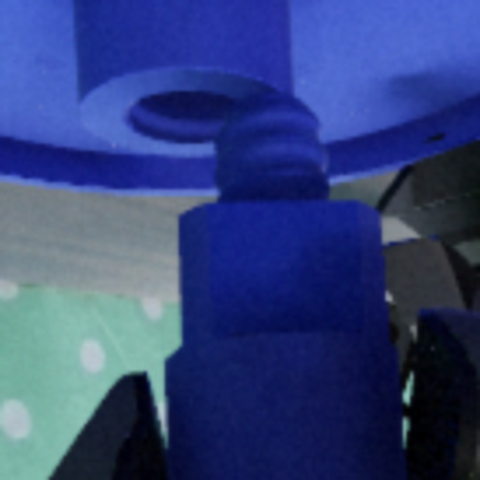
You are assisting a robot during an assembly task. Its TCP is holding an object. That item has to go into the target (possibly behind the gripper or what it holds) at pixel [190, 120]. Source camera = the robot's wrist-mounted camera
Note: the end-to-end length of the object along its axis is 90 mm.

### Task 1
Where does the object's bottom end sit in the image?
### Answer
(268, 115)
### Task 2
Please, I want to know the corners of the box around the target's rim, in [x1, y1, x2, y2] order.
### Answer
[127, 92, 253, 143]
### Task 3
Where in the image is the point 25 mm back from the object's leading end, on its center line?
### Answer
(274, 236)
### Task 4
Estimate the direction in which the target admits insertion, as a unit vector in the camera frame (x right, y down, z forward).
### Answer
[-0.05, -1.00, -0.03]
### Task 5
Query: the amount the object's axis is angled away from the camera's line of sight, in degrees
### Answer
59
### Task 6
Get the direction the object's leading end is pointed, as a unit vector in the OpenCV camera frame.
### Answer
[-0.05, -0.99, 0.13]
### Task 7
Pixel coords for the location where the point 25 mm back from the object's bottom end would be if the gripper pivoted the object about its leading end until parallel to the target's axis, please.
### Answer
(274, 243)
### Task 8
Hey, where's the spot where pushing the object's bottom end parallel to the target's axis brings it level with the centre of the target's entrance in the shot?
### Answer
(267, 104)
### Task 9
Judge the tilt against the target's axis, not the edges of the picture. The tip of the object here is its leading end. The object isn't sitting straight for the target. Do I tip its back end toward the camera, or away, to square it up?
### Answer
Away
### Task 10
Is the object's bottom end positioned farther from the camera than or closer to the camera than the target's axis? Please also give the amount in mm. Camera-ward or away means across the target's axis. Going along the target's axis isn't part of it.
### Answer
6.6 mm closer
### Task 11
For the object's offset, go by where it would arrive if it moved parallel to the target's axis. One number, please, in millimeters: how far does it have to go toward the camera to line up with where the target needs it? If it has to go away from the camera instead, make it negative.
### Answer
-6.6 mm
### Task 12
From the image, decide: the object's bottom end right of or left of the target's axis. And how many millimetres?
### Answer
15.6 mm right
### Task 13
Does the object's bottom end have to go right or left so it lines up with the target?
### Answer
Left
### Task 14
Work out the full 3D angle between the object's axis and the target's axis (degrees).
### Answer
9
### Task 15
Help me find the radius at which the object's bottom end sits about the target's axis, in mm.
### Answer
17.0
